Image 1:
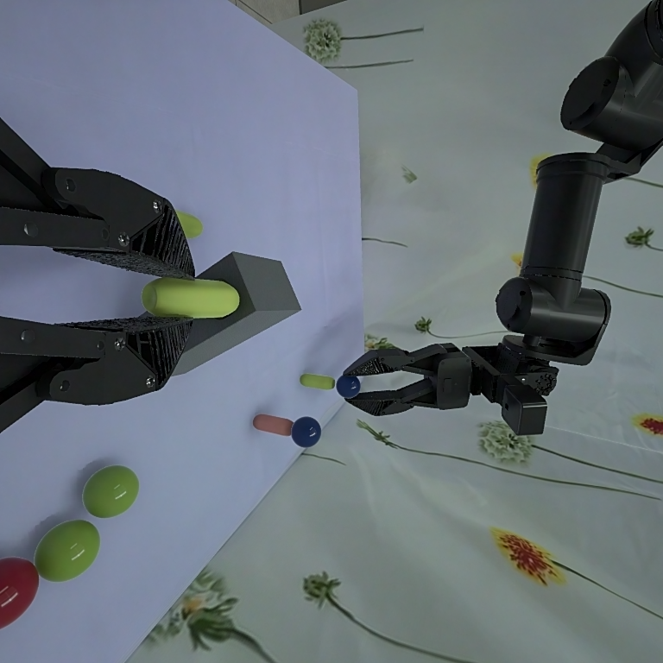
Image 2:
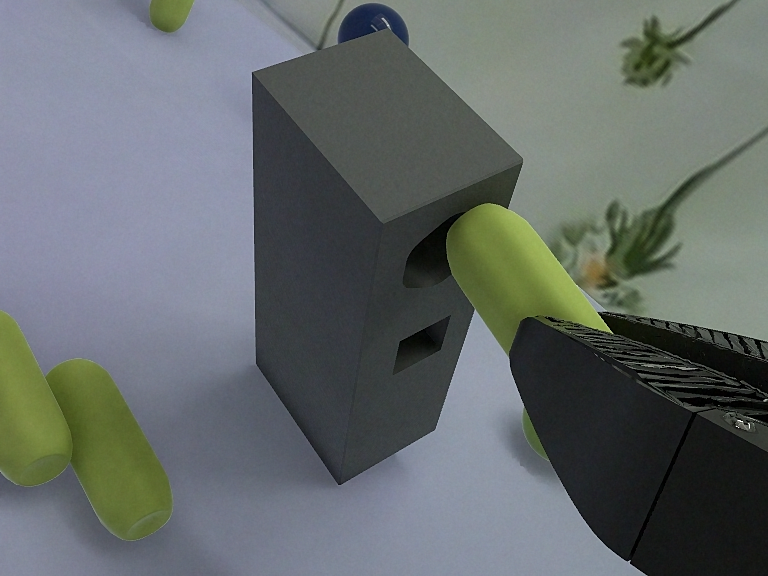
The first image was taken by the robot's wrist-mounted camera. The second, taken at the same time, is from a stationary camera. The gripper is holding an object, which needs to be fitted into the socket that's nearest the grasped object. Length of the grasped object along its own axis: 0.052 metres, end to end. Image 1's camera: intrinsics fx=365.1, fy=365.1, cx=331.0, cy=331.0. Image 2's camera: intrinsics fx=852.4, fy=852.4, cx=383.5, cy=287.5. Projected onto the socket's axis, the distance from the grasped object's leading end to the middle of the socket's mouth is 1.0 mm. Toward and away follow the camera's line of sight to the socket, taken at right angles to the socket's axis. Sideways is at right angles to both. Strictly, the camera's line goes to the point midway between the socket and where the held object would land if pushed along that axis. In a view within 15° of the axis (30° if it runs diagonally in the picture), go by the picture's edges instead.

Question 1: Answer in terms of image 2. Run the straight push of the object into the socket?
No. Swing the object's tail end 6.6 degrees to the right and 3.3 degrees toward the viewer, pivoting on its leading end. Shift the object 8.8 mm to the left and 4.5 mm away from the viewer. Then push it straight in.
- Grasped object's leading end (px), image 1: (231, 299)
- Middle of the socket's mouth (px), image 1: (219, 299)
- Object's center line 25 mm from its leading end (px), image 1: (196, 298)
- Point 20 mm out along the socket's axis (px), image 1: (195, 298)
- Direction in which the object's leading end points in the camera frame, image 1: [0.52, -0.05, 0.85]
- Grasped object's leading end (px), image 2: (470, 221)
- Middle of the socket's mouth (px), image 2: (445, 251)
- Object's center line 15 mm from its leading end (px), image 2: (506, 272)
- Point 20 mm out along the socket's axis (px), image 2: (498, 310)
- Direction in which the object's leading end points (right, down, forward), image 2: [-0.50, -0.77, 0.39]
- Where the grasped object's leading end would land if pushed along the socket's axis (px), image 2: (468, 219)
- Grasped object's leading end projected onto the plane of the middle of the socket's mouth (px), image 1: (232, 299)
